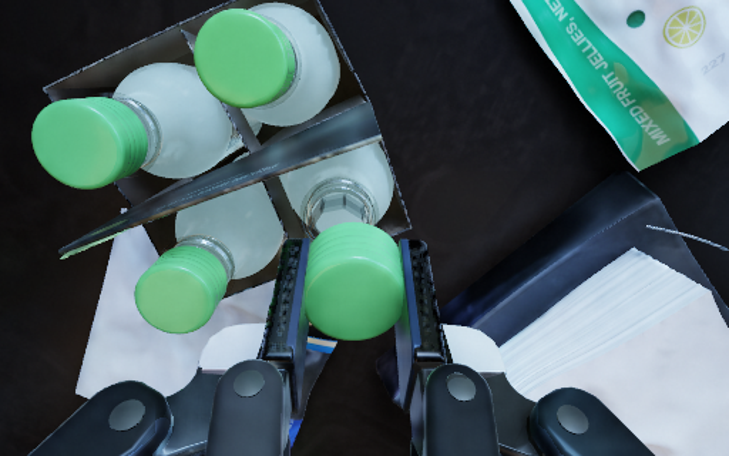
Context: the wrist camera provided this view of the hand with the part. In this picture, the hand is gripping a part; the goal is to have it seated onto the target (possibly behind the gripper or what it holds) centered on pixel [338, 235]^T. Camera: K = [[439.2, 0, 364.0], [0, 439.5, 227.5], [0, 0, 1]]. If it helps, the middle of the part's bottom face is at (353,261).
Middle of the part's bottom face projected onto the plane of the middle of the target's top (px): (352,236)
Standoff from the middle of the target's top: 0.0205 m
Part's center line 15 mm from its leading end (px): (353,296)

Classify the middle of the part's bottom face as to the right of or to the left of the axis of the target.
Right

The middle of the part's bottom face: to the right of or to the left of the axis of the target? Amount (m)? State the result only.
Right, 0.0043 m
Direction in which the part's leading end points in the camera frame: [-0.02, -0.48, 0.88]

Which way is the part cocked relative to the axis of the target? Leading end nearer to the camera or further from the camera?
Nearer

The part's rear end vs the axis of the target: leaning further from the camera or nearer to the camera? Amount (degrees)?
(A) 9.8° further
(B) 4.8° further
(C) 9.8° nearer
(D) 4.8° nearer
A

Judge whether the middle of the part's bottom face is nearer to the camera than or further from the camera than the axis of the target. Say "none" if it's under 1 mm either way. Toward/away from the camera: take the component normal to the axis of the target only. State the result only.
none
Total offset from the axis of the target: 0.0043 m
